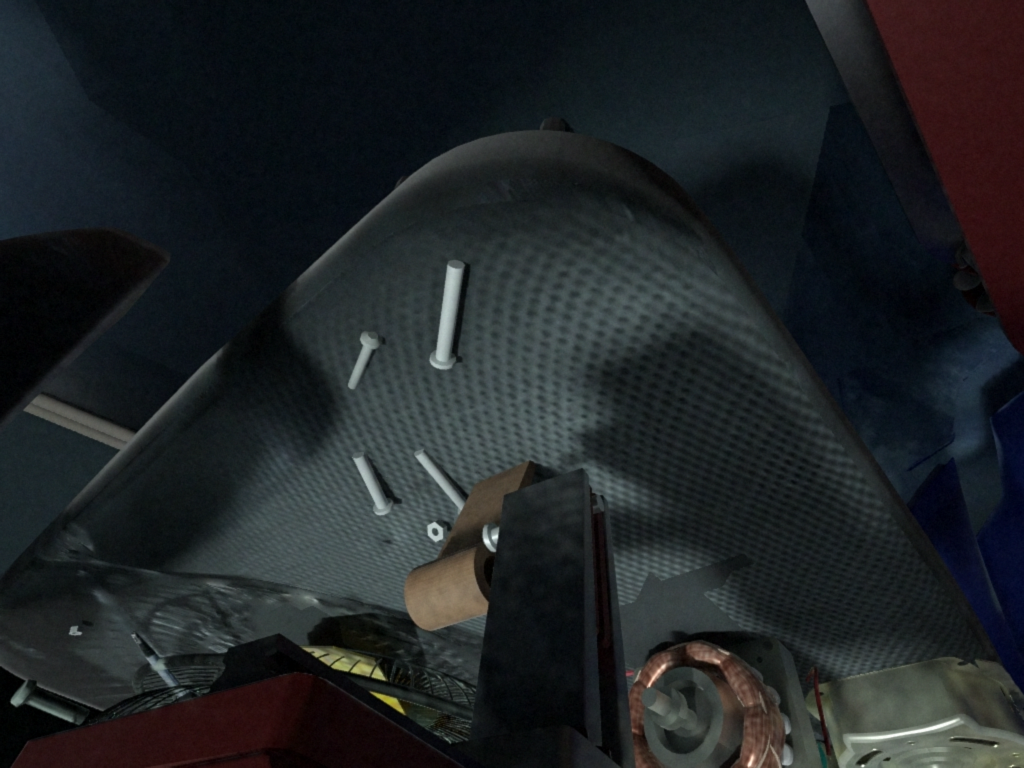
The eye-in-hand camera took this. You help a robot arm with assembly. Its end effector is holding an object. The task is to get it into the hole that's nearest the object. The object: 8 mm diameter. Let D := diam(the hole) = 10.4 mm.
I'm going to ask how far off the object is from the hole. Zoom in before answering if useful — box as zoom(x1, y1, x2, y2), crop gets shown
zoom(420, 470, 590, 640)
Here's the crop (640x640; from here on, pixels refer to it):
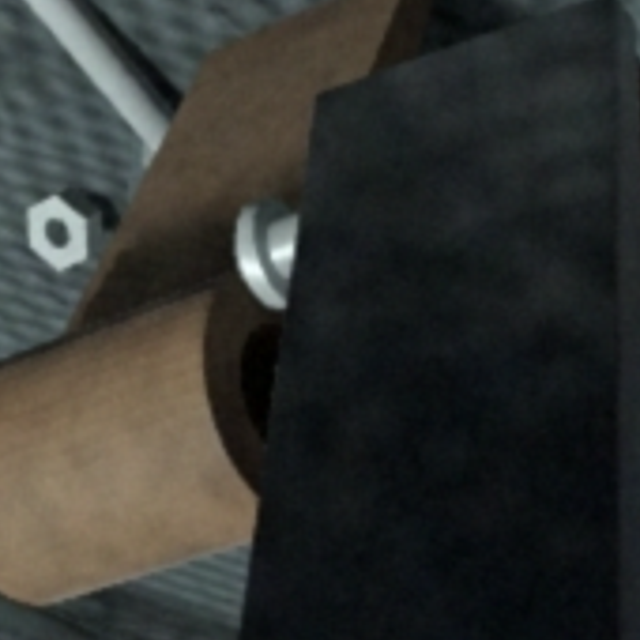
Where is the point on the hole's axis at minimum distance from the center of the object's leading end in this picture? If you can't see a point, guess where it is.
(312, 381)
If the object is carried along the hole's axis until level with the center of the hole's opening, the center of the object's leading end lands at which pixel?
(223, 269)
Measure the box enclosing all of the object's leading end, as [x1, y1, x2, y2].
[223, 207, 280, 311]
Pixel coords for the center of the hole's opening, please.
(283, 391)
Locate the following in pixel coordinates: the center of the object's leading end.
(252, 259)
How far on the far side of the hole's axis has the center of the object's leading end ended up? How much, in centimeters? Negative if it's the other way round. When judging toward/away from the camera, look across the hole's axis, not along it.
-0.25
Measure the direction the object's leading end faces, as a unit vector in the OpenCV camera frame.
[-0.86, 0.36, 0.37]
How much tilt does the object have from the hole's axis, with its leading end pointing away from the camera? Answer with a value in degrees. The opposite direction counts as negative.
-6
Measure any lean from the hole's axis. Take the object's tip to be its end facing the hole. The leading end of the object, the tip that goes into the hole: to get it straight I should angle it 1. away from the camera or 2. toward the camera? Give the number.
1
